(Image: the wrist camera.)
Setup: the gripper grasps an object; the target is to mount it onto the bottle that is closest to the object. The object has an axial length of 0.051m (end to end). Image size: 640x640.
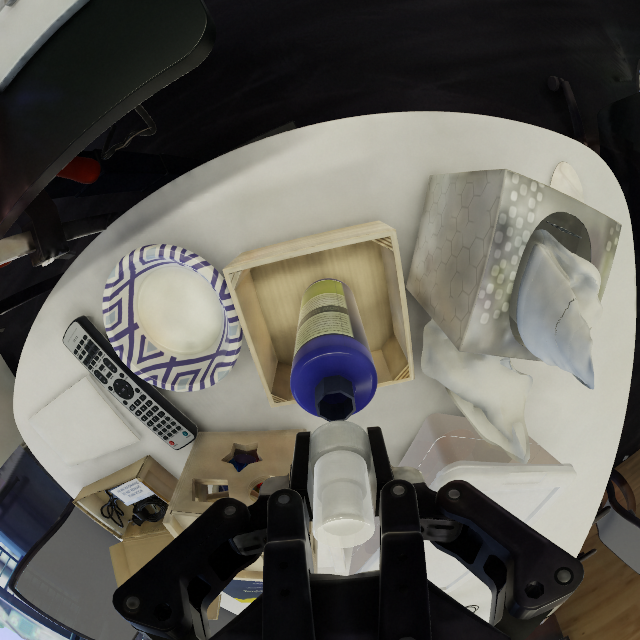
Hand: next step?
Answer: Tilt the object's tail end 4.2 degrees to the far side, pivoting on its leading end. Shift the object 3.0 mm to the near side. Then push it straight on.
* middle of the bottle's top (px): (335, 407)
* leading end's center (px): (339, 443)
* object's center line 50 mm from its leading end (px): (343, 531)
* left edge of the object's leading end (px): (309, 445)
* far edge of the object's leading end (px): (340, 464)
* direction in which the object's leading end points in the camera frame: [0.01, -0.32, 0.95]
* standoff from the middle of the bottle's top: 24.3 mm
